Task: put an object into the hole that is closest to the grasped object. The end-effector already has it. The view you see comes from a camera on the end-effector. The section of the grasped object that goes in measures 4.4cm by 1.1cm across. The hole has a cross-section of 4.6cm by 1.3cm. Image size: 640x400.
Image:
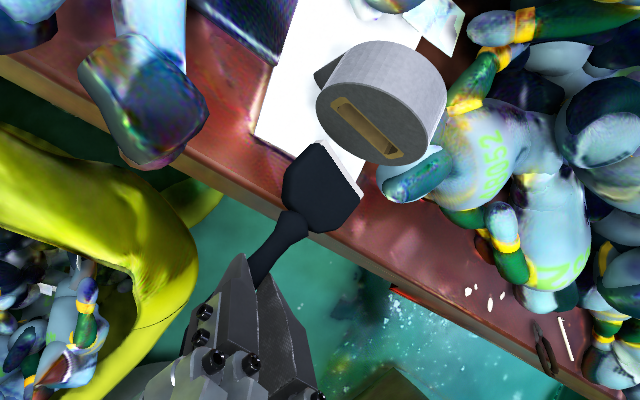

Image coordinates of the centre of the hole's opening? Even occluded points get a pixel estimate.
(367, 130)

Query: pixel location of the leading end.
(341, 168)

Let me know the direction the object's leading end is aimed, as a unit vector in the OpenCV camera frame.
[0.62, -0.71, 0.33]

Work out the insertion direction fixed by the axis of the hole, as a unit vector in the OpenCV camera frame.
[0.45, -0.84, 0.31]

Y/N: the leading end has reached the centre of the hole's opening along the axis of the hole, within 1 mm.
no

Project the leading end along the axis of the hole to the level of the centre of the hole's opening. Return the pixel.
(365, 123)

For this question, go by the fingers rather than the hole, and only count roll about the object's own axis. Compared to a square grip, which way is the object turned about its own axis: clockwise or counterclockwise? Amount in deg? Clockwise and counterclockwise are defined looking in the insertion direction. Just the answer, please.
1° clockwise

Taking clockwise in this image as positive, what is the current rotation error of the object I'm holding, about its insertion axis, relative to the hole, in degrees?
+9°

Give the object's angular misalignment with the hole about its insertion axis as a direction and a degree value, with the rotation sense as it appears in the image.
clockwise 9 deg

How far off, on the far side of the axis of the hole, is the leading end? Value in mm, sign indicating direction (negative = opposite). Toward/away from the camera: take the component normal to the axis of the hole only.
-6.0

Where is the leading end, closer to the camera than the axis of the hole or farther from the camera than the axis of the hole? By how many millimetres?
6.0 mm closer

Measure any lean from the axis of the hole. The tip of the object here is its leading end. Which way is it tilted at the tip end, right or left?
right

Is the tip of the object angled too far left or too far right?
Too far right
